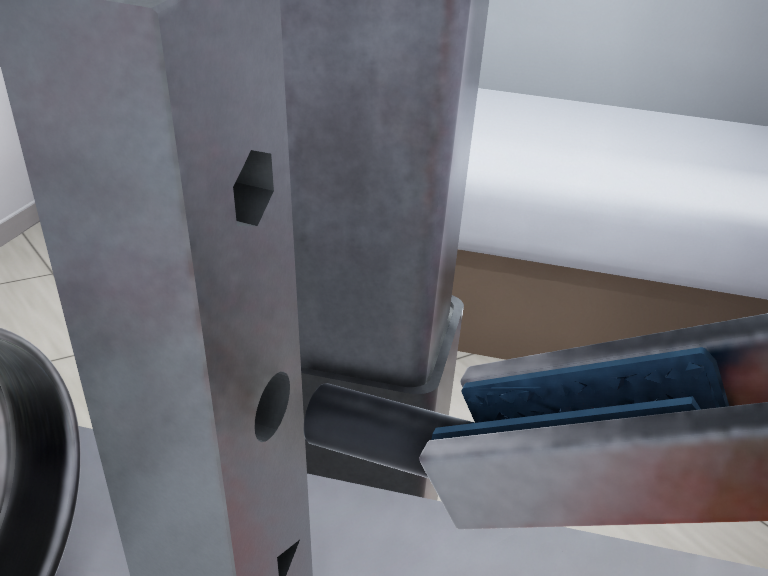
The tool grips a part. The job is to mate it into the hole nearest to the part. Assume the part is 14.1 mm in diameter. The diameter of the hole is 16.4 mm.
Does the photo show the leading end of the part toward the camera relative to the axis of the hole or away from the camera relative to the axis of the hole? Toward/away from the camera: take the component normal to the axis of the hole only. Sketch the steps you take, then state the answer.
Leading end at (311, 411), hole at (272, 406)
Gap along the axis ≈ 7.4 mm
Pushed straight in, it lands at (282, 402)
Its miss has a component of 7.7 px away from the camera
Scale that way ≈ 1.67 px/mm
Offset = 7.7 / 1.67 = 4.6 mm
Final answer: away

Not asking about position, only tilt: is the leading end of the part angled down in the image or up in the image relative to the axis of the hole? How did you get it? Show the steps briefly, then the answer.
Leading end at (311, 411)
20 mm back along its center line: (392, 434)
If it were straight, that would be at (392, 436)
The difference has a component of 2.7 px up in the image
At about 4.57 px/mm, that's 2.7 / 4.57 = 0.6 mm
Its rear end leans asin(0.6 / 20) = 2° that way, so its leading end points down in the image
Final answer: down

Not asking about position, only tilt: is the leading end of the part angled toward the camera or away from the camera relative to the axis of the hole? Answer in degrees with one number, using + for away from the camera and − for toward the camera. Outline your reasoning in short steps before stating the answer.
If it were straight, the part would be seen about 70° from end-on
It's seen about 69° from end-on
Its rear end leans 70 - 69 = 1° toward the camera, so its leading end points away from the camera
Final answer: 1
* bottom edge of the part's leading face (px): (302, 440)
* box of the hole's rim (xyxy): [254, 371, 290, 441]
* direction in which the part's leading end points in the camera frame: [-0.93, -0.21, 0.31]
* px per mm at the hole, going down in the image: 4.5
